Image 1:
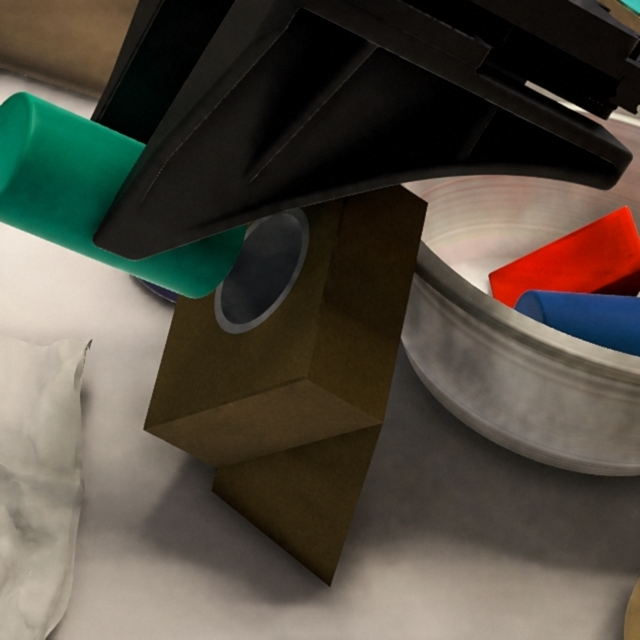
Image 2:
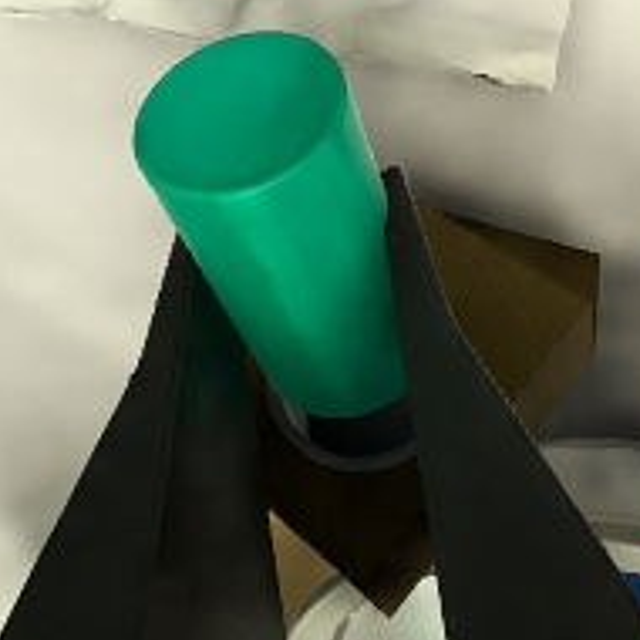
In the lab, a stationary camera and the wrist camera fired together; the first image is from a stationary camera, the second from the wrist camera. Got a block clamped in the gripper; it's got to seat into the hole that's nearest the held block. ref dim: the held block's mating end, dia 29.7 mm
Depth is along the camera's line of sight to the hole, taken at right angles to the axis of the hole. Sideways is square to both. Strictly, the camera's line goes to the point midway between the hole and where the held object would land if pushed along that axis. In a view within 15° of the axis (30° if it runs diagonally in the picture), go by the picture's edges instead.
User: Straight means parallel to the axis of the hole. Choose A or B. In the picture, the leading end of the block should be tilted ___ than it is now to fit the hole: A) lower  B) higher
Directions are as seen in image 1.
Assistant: A
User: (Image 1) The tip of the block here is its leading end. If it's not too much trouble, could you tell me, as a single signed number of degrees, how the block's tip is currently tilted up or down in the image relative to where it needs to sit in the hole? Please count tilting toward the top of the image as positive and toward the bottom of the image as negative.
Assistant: +7°
